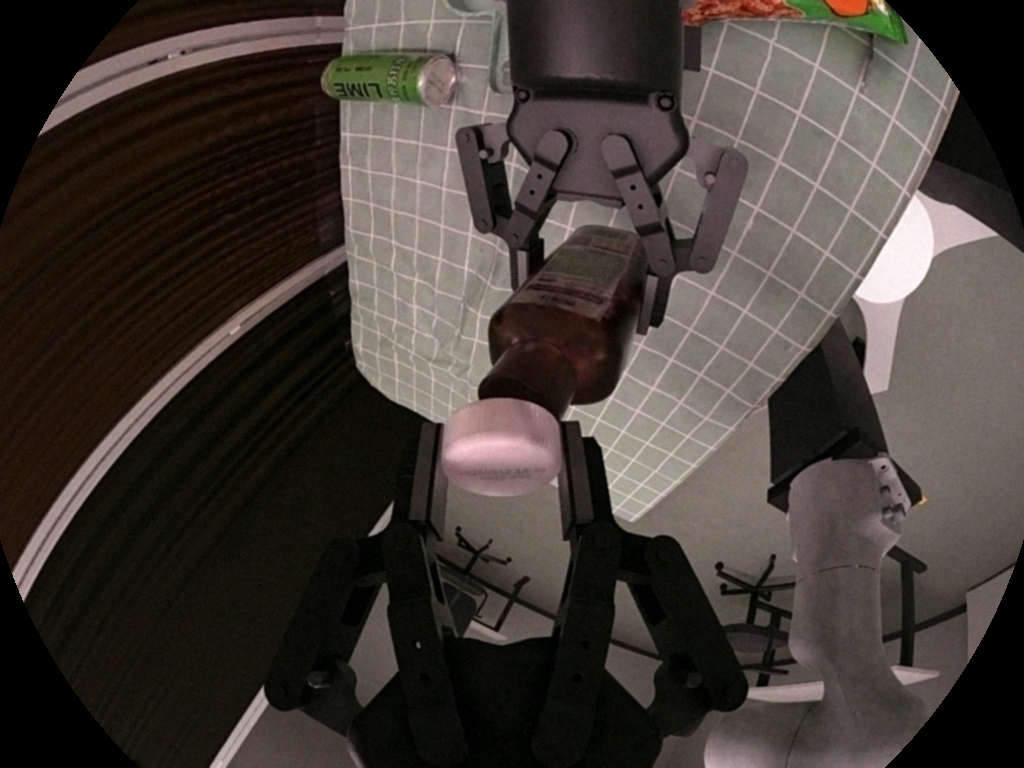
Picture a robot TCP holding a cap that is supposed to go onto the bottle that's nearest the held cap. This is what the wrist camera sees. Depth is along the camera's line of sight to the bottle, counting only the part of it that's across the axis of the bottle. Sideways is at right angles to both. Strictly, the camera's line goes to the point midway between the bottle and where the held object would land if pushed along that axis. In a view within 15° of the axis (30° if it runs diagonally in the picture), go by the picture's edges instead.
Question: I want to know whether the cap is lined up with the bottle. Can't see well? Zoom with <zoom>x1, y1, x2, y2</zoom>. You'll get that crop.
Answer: <zoom>360, 330, 570, 540</zoom>
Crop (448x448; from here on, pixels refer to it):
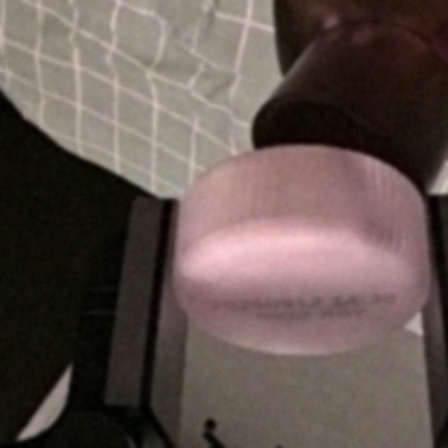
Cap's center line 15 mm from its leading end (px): (301, 299)
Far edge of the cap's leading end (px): (270, 279)
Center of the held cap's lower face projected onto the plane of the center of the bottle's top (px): (335, 168)
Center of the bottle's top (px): (335, 169)
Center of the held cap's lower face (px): (301, 221)
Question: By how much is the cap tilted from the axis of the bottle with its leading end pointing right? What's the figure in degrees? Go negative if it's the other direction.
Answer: -26
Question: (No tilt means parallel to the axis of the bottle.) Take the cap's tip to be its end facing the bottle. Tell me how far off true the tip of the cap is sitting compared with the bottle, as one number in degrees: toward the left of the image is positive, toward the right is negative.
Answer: 26°
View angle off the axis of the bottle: 53 deg
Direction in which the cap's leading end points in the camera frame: [-0.02, -0.75, 0.66]
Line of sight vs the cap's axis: 56 deg
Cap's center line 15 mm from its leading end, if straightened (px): (258, 288)
